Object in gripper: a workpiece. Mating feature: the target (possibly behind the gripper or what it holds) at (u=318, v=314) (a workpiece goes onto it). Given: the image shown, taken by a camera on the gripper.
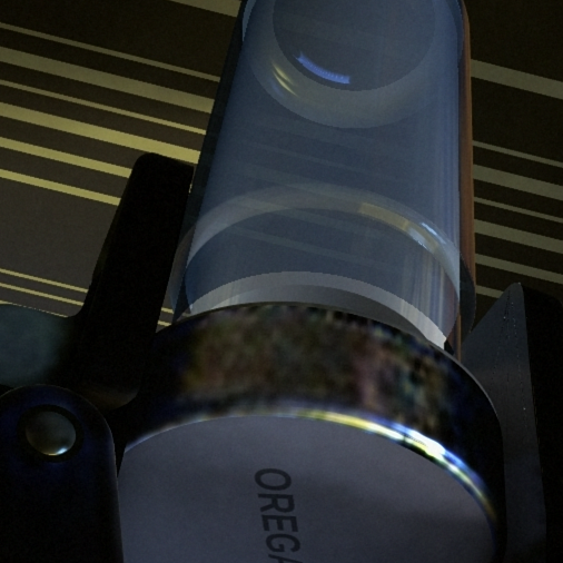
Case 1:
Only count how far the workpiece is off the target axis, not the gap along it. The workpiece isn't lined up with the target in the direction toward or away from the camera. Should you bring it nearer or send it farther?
Farther

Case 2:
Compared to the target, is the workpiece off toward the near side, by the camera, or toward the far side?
Toward the near side, 11.5 mm.
